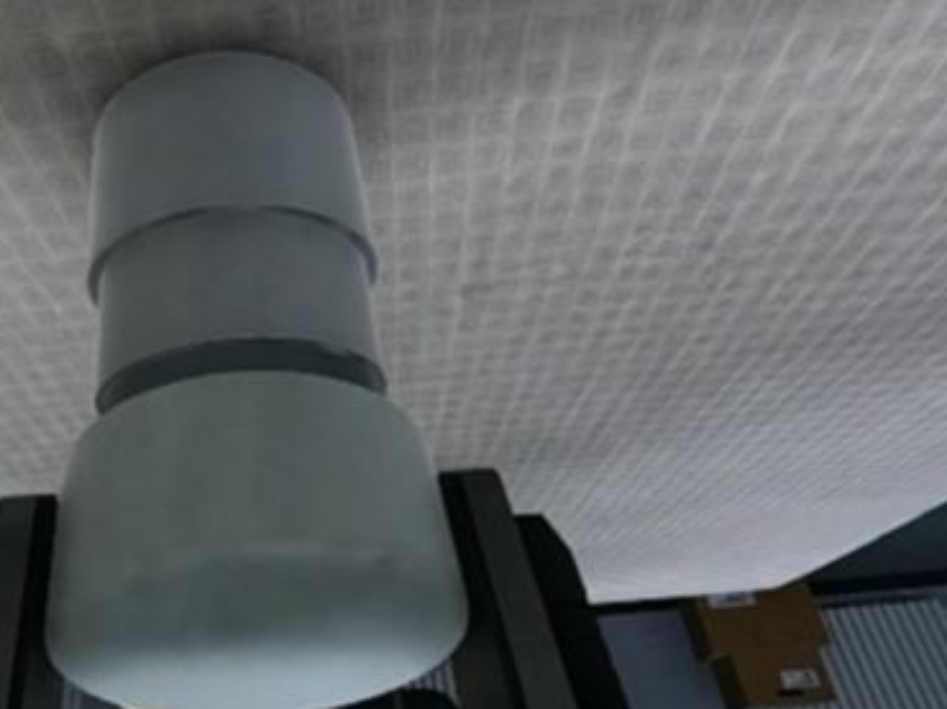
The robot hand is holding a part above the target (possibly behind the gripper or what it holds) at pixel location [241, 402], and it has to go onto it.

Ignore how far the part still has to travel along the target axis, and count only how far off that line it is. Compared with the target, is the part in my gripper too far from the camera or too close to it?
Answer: It's too close to the camera.
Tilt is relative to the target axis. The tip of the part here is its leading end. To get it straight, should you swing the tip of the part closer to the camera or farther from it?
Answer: closer
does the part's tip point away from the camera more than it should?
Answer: yes
